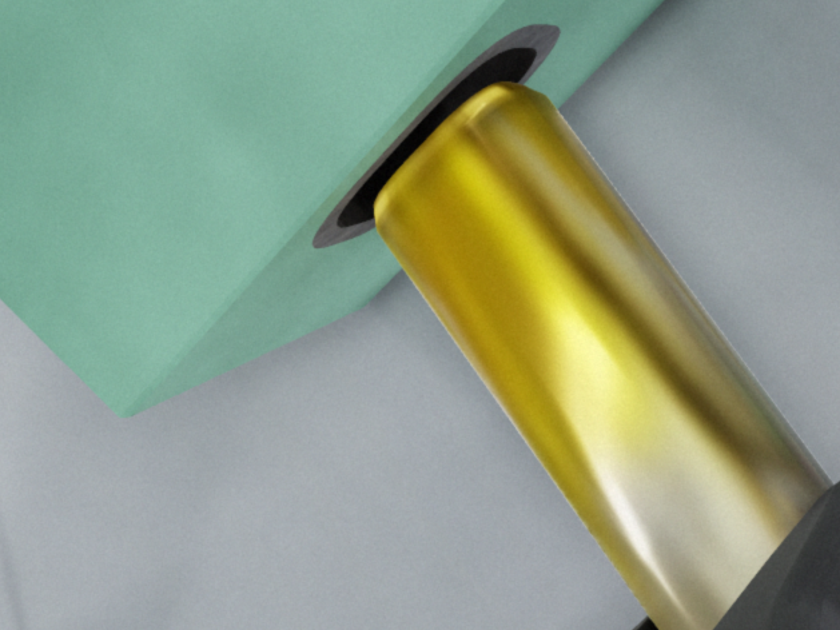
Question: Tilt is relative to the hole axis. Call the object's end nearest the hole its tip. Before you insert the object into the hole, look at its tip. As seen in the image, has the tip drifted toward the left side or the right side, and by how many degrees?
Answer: The right side, 6 degrees
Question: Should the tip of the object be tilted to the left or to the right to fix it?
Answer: The tip should be tilted to the left.
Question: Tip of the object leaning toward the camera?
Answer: No
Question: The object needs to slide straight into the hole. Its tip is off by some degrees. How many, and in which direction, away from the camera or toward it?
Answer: 12 degrees, away from the camera.
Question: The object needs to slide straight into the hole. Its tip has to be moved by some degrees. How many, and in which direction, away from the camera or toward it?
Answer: 12 degrees, toward the camera.
